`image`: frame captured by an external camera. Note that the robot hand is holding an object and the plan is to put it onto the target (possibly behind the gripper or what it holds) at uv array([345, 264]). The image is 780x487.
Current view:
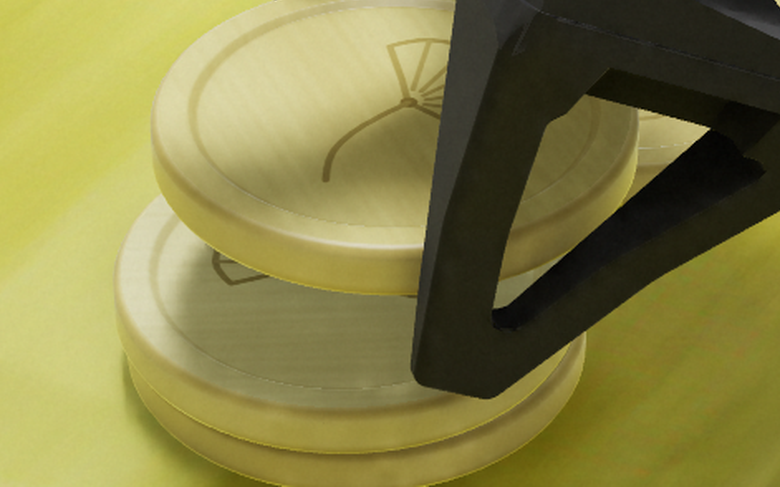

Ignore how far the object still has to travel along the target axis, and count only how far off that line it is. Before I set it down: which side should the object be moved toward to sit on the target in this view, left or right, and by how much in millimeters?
Left, 8.2 millimeters
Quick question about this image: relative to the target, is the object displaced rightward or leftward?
It's displaced rightward.
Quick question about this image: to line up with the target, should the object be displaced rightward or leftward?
It should be displaced leftward.
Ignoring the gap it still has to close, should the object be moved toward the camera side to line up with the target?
No
